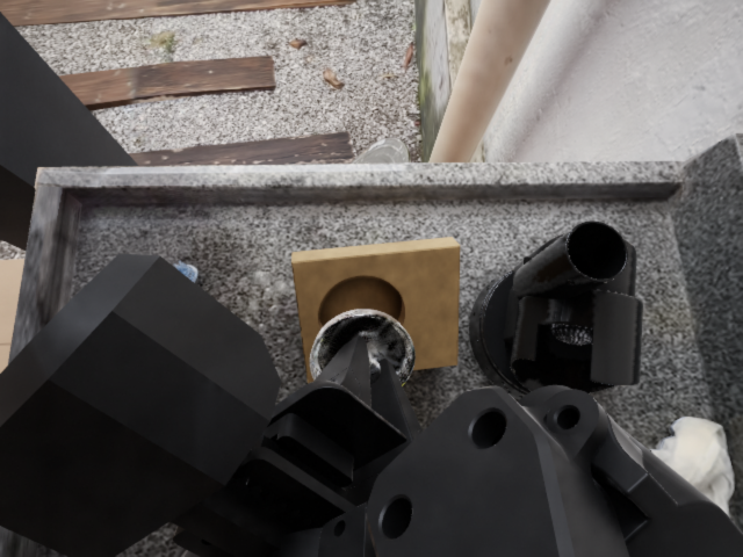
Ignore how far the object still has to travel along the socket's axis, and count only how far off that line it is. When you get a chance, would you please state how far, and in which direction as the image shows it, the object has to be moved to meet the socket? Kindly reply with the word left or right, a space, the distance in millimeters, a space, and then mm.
right 4.1 mm

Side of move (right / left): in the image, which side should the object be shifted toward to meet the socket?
Right

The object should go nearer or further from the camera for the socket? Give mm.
Further, 6.9 mm.

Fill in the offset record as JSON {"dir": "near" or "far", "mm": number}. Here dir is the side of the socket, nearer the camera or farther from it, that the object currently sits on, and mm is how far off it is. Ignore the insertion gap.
{"dir": "near", "mm": 6.9}
